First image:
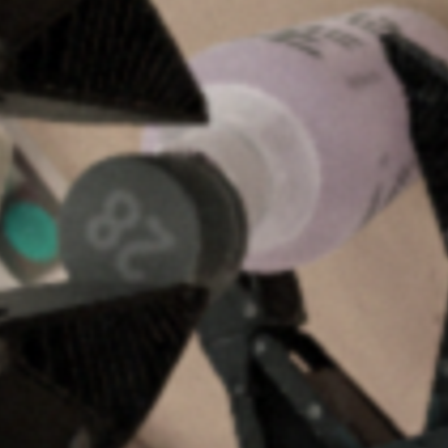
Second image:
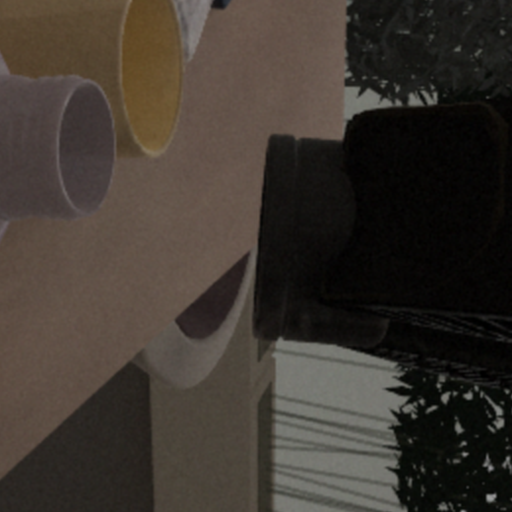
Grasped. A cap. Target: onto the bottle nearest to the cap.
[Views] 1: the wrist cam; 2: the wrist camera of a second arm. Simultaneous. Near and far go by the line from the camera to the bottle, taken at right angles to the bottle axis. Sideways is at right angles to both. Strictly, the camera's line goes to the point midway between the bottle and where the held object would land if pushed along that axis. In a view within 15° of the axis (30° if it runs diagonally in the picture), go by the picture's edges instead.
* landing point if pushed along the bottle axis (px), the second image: (76, 224)
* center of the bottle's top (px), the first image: (188, 195)
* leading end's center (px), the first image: (177, 231)
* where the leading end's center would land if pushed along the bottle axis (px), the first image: (244, 193)
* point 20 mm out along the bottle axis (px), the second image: (200, 150)
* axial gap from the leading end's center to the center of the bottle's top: 30.9 mm
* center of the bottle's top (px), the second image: (88, 148)
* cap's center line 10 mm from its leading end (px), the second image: (330, 242)
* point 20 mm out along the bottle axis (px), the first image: (142, 219)
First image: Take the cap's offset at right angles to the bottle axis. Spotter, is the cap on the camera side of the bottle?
Yes
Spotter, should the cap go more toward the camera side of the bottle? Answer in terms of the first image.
No
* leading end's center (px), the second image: (260, 236)
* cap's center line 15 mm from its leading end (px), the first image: (133, 234)
